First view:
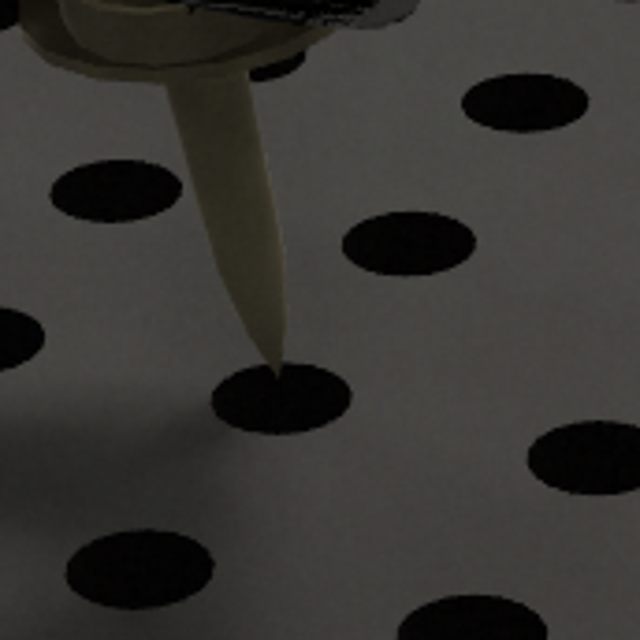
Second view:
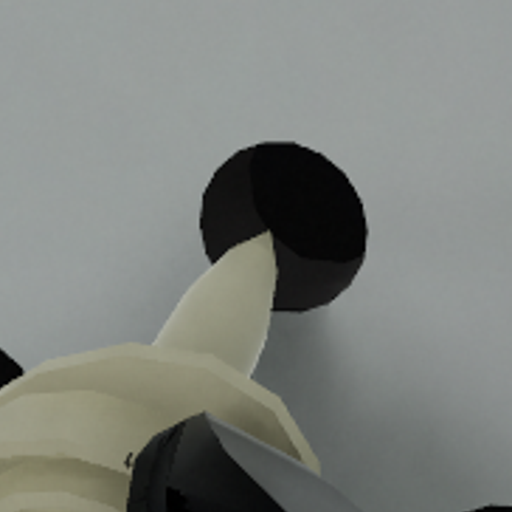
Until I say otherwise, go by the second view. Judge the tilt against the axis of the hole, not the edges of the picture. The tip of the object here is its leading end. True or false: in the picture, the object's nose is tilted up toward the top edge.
True
